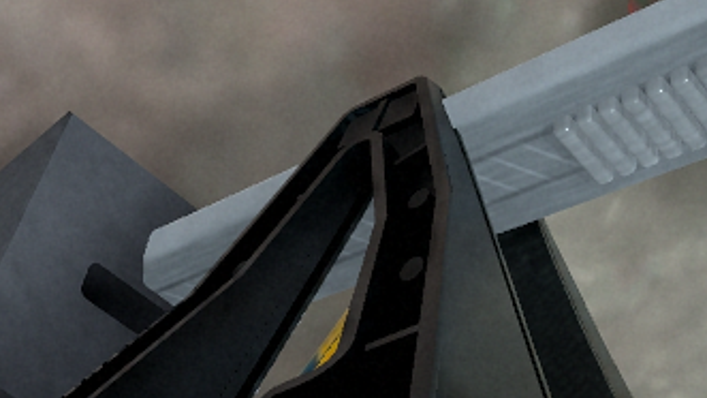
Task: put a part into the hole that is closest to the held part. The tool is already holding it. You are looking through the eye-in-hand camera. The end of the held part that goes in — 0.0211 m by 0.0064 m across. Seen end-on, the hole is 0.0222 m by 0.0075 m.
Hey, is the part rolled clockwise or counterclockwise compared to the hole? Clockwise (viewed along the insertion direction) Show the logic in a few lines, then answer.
Across its leading end, its midline runs from [139, 264] to [206, 314]
Matched to the hole, that would run from [141, 261] to [205, 317]
So it's rolled about 5° counterclockwise
Final answer: Counterclockwise

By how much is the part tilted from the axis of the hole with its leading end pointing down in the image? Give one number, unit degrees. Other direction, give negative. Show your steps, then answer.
Leading end at [173, 290]
50 mm back along its center line: [433, 185]
If it were straight, that would be at [409, 131]
The difference has a component of 58.5 px down in the image
At about 7.53 px/mm, that's 58.5 / 7.53 = 7.8 mm
Its back end leans asin(7.8 / 50) = 9° that way, so its leading end points up in the image
Final answer: -9

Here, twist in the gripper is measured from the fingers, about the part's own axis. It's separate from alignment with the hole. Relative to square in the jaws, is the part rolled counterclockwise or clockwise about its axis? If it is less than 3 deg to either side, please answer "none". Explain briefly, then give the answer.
Across its leading end, its midline runs from [139, 264] to [206, 314]
Square in the fingers, that would run from [141, 261] to [205, 317]
So it's rolled about 5° counterclockwise
Final answer: Counterclockwise
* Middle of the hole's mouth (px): [140, 314]
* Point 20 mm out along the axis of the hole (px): [221, 259]
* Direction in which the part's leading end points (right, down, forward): [-0.77, 0.34, 0.53]
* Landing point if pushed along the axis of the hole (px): [137, 314]
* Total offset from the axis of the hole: 0.6 mm
